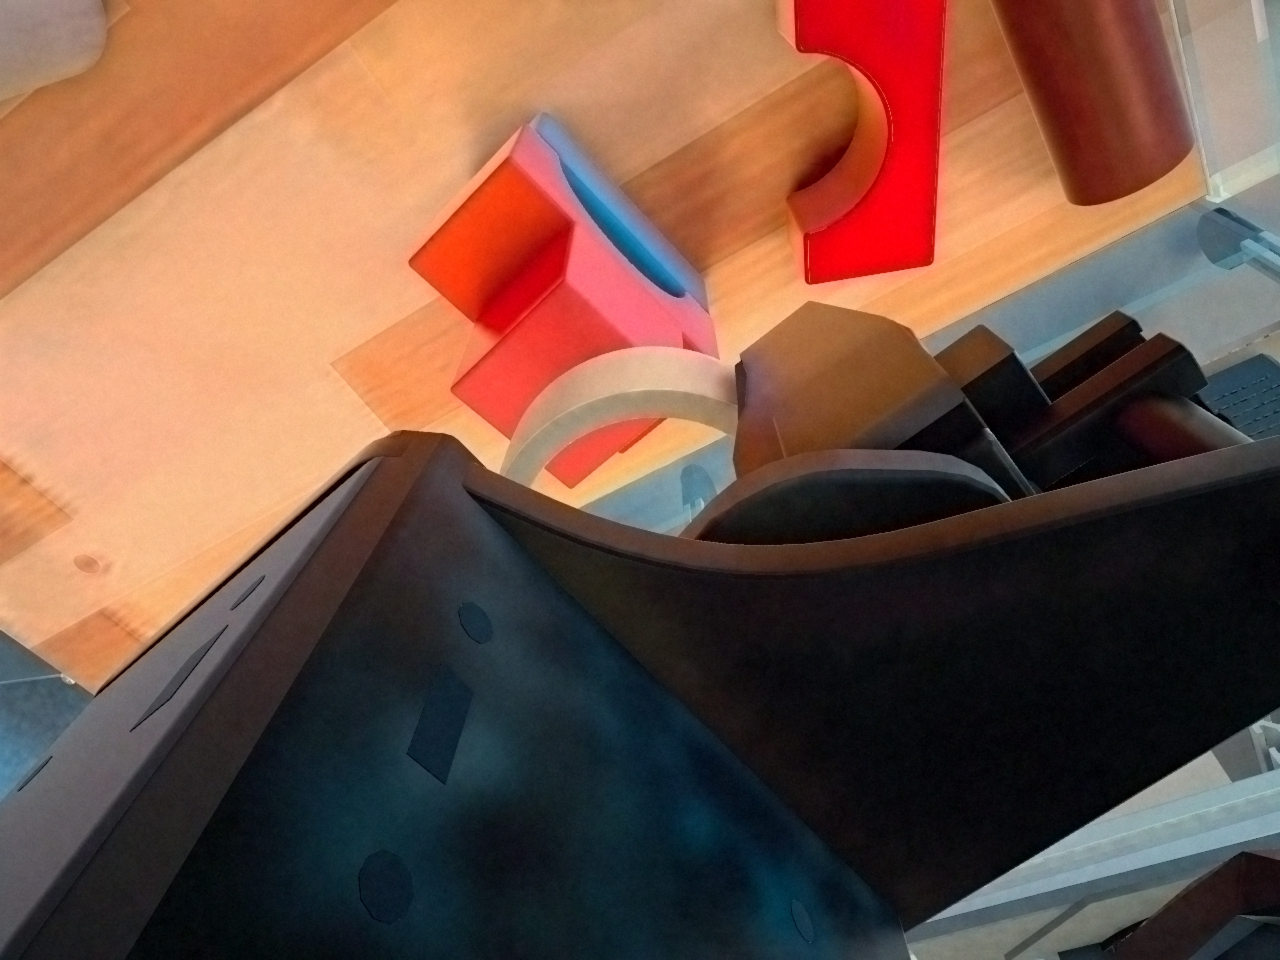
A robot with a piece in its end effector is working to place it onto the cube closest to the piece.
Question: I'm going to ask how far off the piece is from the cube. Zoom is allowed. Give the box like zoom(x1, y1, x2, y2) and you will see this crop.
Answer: zoom(400, 90, 990, 680)
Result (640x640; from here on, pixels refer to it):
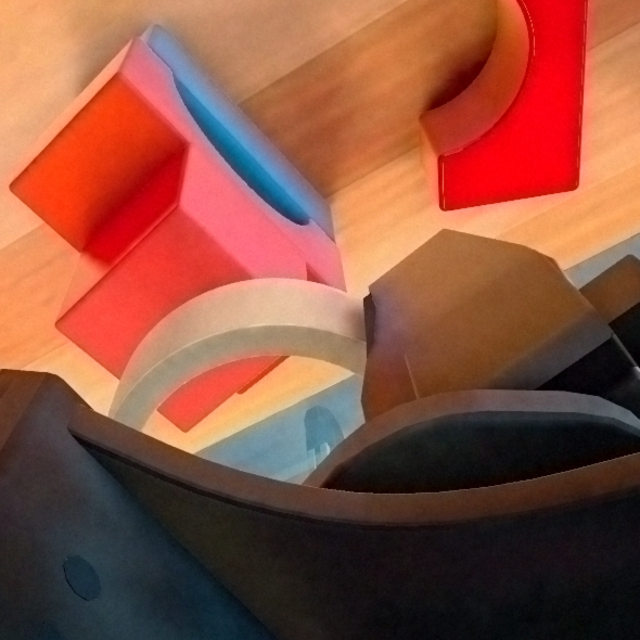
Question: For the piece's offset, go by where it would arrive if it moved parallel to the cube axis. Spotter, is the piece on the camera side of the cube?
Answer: Yes
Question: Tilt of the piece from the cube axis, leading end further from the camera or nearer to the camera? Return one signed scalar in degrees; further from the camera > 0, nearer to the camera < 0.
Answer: 7.7
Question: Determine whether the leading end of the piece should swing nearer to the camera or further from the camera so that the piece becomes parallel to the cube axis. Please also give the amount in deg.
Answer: Nearer, 7.7°
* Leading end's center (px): [274, 431]
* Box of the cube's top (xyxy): [49, 204, 313, 437]
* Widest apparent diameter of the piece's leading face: 322 px
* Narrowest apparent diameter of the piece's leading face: 284 px
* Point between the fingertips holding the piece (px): [278, 441]
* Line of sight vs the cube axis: 29.5°
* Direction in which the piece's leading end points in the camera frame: [0.00, -0.46, 0.89]
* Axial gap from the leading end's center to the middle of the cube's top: 32.3 mm
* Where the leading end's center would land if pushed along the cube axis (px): [270, 311]
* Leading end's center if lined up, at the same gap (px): [165, 452]
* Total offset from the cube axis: 14.4 mm
